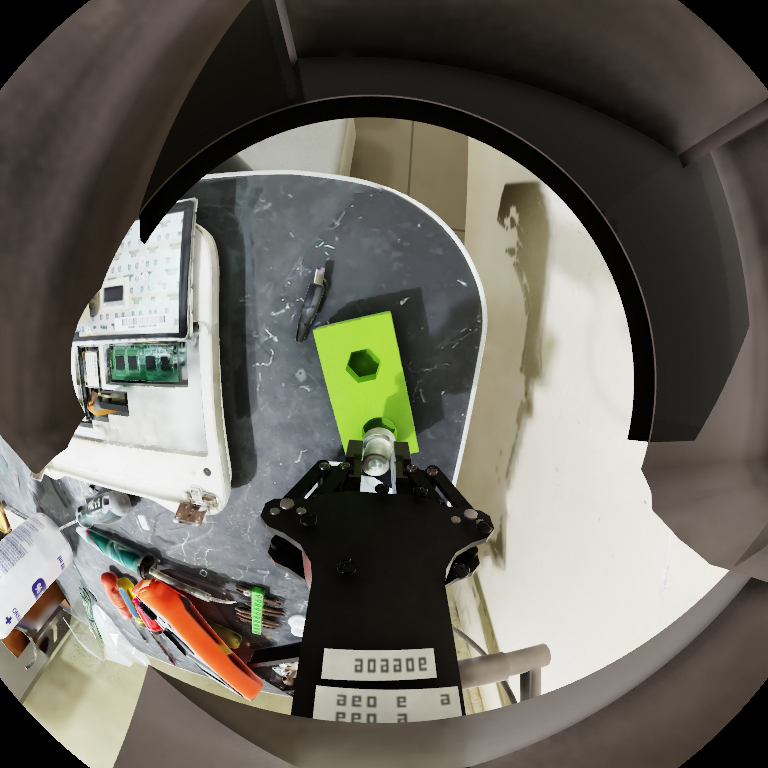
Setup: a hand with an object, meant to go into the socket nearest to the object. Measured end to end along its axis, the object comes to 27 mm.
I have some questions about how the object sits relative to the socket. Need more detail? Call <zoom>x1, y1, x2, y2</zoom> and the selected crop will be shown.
<zoom>330, 390, 430, 490</zoom>
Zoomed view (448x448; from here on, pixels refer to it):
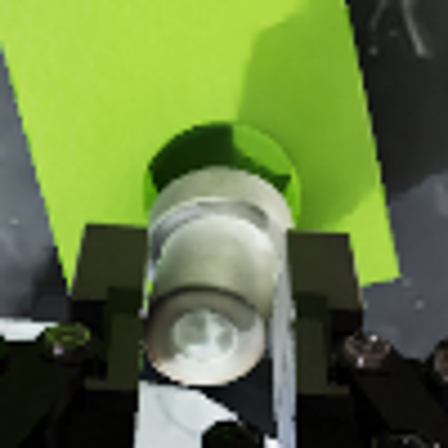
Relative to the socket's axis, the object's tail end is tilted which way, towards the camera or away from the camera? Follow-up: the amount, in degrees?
away, 10°
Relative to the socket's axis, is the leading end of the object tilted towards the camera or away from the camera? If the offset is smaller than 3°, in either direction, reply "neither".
towards
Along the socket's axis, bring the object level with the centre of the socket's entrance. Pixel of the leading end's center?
(220, 209)
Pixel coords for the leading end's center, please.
(220, 228)
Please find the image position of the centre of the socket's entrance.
(221, 198)
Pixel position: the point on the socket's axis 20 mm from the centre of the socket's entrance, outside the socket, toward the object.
(223, 258)
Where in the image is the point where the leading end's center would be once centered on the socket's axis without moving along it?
(222, 217)
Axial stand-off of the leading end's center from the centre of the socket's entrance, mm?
6.9 mm
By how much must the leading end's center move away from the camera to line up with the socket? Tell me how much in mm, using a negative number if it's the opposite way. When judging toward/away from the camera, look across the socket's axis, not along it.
-1.6
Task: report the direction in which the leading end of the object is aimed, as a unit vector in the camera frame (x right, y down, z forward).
[-0.01, -0.41, 0.91]
